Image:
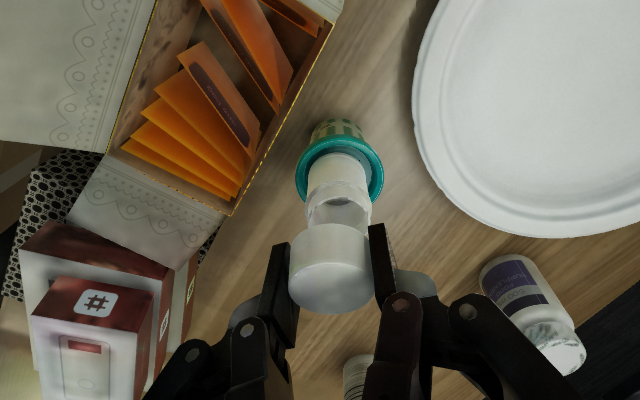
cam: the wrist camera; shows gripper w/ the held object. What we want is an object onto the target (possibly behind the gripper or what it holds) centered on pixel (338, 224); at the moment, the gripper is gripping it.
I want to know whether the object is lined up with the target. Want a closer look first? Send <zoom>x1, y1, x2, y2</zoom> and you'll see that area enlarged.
<zoom>240, 140, 420, 320</zoom>
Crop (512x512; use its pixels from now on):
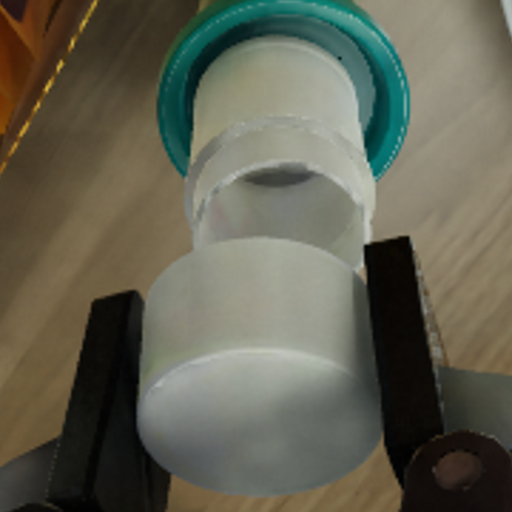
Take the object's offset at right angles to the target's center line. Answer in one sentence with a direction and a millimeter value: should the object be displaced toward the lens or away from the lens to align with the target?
It should be displaced 5 mm away from the lens.
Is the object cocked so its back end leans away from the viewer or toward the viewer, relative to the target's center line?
Away
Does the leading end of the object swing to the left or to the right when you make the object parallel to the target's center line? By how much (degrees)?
0 degrees
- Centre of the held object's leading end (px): (258, 316)
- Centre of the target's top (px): (280, 239)
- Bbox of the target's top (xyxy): [192, 160, 371, 311]
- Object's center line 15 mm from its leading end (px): (259, 403)
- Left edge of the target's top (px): (190, 240)
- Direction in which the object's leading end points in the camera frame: [0.01, -0.67, 0.74]
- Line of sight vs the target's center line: 34 degrees
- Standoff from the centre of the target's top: 28 mm
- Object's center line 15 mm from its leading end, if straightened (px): (258, 386)
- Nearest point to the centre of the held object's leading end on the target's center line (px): (283, 345)
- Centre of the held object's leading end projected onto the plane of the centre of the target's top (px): (259, 212)
